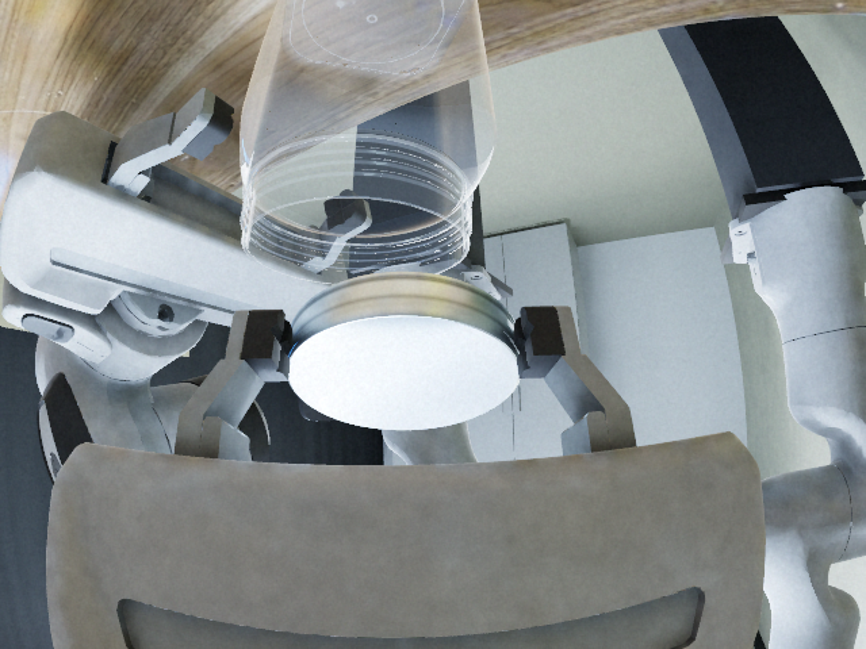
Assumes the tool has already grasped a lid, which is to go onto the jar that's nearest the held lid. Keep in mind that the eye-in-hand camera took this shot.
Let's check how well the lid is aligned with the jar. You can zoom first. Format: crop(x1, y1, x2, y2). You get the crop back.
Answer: crop(140, 0, 660, 520)
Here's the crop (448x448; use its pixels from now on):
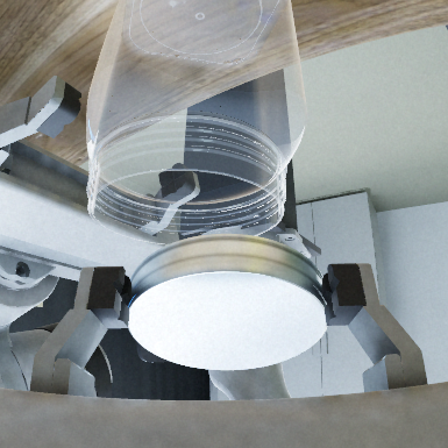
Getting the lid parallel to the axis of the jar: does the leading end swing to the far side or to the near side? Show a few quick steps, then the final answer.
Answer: If it were straight, the lid would be seen about 82° from end-on
It's seen about 57° from end-on
Its back end leans 82 - 57 = 25° to the near side, so its leading end points to the far side
=> Near side
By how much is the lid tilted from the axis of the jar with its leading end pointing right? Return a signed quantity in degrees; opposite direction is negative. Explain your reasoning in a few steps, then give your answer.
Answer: Leading end at (227, 301)
10 mm back along its center line: (227, 322)
If it were straight, that would be at (227, 325)
The difference has a component of 0.9 px left
At about 2.4 px/mm, that's 0.9 / 2.4 = 0.4 mm
Its back end leans asin(0.4 / 10) = 2° that way, so its leading end points right
=> 2
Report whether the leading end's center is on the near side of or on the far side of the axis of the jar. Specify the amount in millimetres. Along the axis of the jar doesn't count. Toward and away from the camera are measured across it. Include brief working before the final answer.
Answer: Leading end at (227, 301), jar at (185, 217)
Gap along the axis ≈ 30.0 mm
Pushed straight on, it lands at (226, 234)
Its miss has a component of 17.4 px to the far side
Scale that way ≈ 0.83 px/mm
Offset = 17.4 / 0.83 = 21.0 mm
=> Far side, 21.0 mm
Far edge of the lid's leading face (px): (222, 345)
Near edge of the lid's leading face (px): (234, 232)
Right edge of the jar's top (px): (283, 218)
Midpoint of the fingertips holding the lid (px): (225, 269)
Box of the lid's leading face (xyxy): [129, 232, 325, 345]
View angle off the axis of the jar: 68°
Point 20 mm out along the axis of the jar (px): (184, 267)
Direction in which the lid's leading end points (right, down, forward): [-0.04, -0.80, 0.60]
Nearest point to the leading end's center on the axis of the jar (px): (184, 293)
